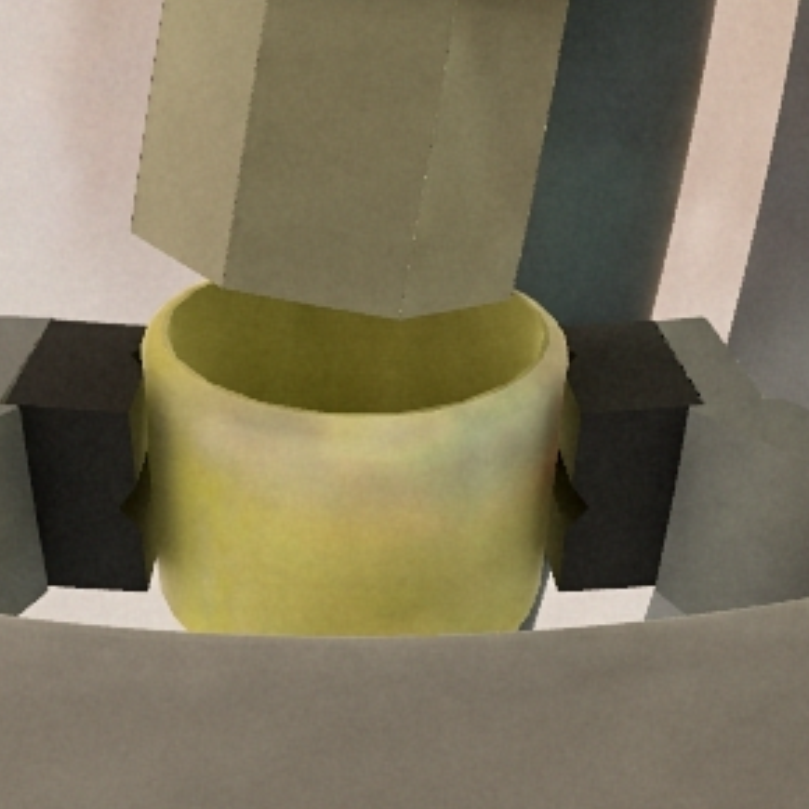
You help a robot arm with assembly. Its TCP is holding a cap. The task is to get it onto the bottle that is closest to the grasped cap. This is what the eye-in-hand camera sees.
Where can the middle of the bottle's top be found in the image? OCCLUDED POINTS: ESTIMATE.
[325, 247]
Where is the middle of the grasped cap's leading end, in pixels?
[355, 324]
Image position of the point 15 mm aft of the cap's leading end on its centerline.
[352, 482]
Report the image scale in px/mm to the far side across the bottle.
3.8
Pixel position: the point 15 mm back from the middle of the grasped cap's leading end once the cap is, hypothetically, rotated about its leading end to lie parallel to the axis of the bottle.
[325, 486]
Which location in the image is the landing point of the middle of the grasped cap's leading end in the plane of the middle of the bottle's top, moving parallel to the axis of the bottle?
[371, 235]
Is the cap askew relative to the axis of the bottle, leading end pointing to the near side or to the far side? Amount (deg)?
4 deg to the near side
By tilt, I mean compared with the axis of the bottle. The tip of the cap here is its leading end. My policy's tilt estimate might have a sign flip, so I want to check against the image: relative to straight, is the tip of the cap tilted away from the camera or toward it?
The tip is tilted toward the camera.
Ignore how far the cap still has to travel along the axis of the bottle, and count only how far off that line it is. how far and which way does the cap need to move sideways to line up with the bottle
3.2 mm left
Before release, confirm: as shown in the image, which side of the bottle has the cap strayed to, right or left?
Right
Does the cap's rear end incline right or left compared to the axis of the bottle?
right
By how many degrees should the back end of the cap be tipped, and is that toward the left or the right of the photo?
8°, toward the left.
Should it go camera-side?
Yes.
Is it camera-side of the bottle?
No.
